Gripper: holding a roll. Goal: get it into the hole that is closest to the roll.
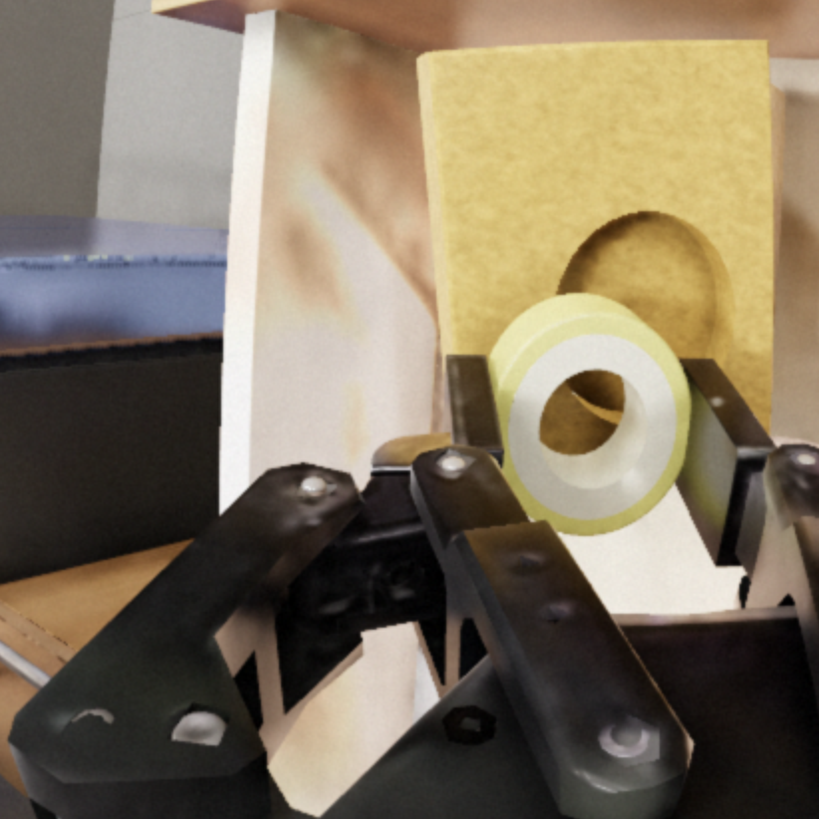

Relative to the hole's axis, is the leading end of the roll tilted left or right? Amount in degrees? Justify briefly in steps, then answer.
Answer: Leading end at (575, 401)
10 mm back along its center line: (585, 419)
If it were straight, that would be at (589, 418)
The difference has a component of 3.8 px left
At about 5.48 px/mm, that's 3.8 / 5.48 = 0.7 mm
Its tail end leans asin(0.7 / 10) = 4° that way, so its leading end points right
Final answer: right, 4°
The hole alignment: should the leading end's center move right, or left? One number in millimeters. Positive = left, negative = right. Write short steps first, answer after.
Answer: Leading end at (575, 401), hole at (646, 322)
Gap along the axis ≈ 11.0 mm
Pushed straight in, it lands at (561, 383)
Its miss has a component of 81.9 px left
Scale that way ≈ 4.87 px/mm
Offset = 81.9 / 4.87 = 16.8 mm
Final answer: -16.8
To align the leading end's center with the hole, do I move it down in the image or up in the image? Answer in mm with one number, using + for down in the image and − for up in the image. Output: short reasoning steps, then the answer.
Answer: Leading end at (575, 401), hole at (646, 322)
Gap along the axis ≈ 11.0 mm
Pushed straight in, it lands at (561, 383)
Its miss has a component of 59.2 px down in the image
Scale that way ≈ 4.91 px/mm
Offset = 59.2 / 4.91 = 12.1 mm
Final answer: -12.1
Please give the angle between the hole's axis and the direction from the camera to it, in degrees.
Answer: 23°
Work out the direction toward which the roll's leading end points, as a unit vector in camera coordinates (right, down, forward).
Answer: [-0.06, -0.33, 0.94]
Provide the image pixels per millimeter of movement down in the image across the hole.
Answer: 4.9
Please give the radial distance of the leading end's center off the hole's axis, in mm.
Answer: 20.7 mm
